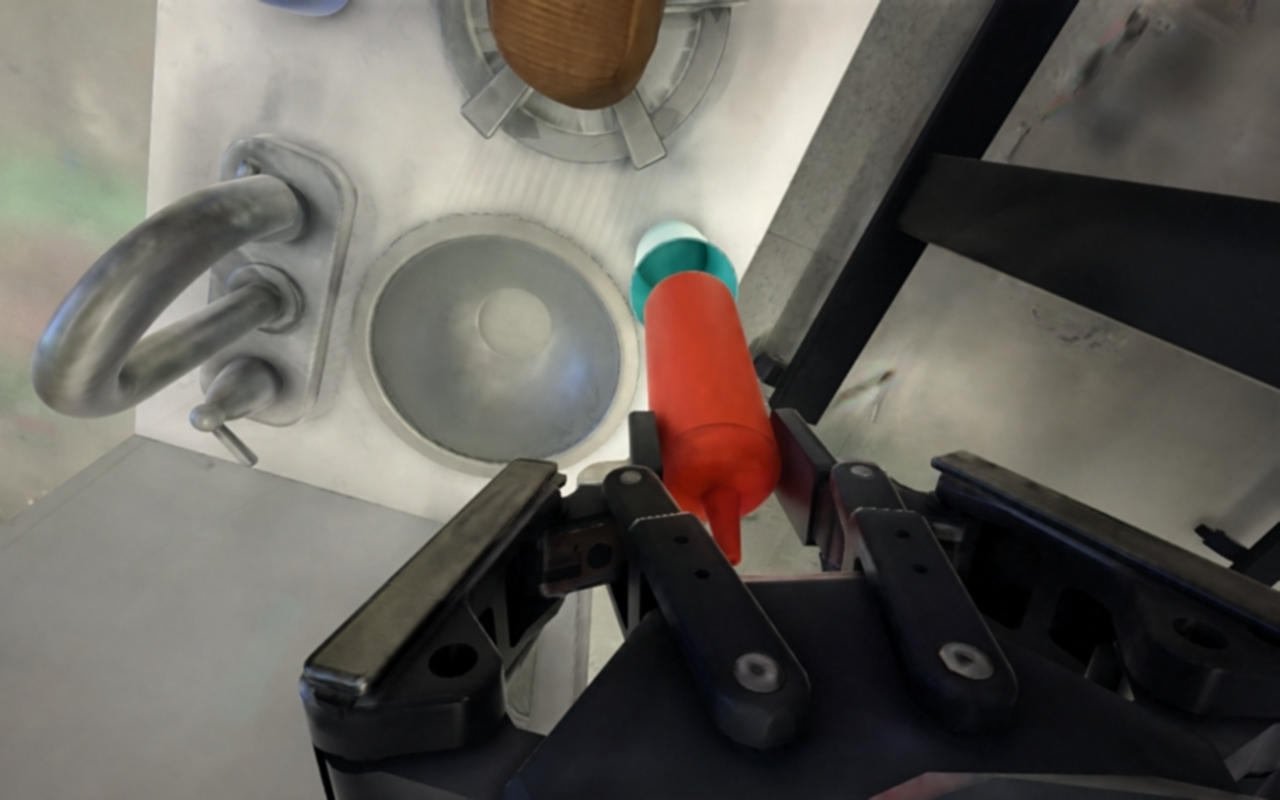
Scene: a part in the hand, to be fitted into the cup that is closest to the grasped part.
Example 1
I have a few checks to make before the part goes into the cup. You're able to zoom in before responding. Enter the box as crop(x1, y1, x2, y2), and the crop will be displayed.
crop(510, 160, 990, 640)
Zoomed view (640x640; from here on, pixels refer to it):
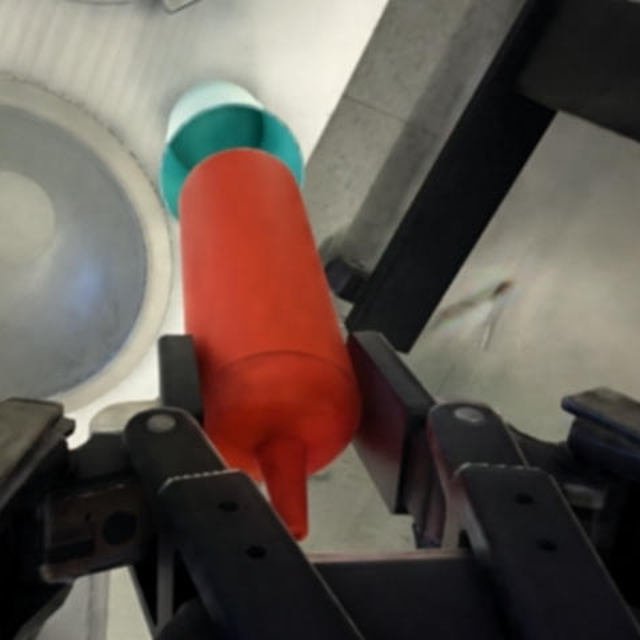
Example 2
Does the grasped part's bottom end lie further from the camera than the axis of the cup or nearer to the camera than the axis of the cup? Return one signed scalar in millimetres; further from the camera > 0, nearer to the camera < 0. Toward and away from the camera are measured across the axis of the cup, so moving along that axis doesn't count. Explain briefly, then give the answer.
Leading end at [238, 201], cup at [232, 177]
Gap along the axis ≈ 42.2 mm
Pushed straight in, it lands at [225, 160]
Its miss has a component of 18.1 px nearer to the camera
Scale that way ≈ 2.92 px/mm
Offset = 18.1 / 2.92 = 6.2 mm
Answer: -6.2
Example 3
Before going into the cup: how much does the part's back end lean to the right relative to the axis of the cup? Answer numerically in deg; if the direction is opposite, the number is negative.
-5
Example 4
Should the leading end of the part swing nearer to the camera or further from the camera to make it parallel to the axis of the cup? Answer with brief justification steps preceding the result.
Leading end at [238, 201]
50 mm back along its center line: [257, 311]
If it were straight, that would be at [262, 270]
The difference has a component of 39.5 px further from the camera
At about 3.9 px/mm, that's 39.5 / 3.9 = 10.1 mm
Its back end leans asin(10.1 / 50) = 12° that way, so its leading end points nearer to the camera
Answer: Further
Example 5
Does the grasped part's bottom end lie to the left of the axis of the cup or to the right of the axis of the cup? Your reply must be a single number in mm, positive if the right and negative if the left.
-0.3
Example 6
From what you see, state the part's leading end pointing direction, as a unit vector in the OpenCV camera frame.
[-0.02, -0.63, 0.77]
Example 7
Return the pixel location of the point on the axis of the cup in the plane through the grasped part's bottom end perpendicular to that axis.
[246, 220]
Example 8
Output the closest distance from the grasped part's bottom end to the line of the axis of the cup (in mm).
6.2
